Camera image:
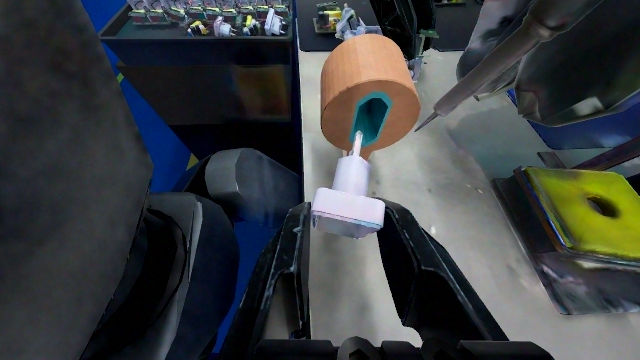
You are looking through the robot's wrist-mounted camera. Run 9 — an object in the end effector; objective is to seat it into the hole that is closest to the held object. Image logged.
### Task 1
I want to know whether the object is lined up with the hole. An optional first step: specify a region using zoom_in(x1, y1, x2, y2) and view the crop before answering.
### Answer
zoom_in(250, 80, 450, 280)
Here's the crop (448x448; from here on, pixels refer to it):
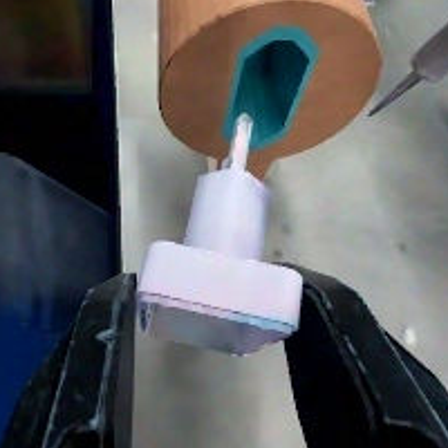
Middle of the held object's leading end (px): (237, 139)
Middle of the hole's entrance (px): (265, 98)
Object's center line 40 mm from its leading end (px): (209, 294)
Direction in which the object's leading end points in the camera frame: [0.22, -0.90, 0.37]
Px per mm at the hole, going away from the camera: 2.7
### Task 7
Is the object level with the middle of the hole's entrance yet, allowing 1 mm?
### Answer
No
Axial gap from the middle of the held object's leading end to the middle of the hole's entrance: 15.1 mm
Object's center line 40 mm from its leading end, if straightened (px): (254, 292)
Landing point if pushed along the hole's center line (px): (231, 94)
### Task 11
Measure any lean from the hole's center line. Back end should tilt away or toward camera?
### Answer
toward
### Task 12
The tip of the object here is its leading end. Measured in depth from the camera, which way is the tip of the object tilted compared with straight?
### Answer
Toward the camera
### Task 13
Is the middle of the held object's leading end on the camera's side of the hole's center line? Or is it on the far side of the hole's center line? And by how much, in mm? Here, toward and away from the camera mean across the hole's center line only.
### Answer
Camera's side, 3.6 mm
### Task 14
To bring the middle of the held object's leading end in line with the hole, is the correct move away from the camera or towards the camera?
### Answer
Away
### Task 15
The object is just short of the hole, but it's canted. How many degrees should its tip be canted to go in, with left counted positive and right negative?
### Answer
+14°
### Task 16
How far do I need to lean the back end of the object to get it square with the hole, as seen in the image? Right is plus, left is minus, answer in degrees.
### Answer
14°
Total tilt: 14°
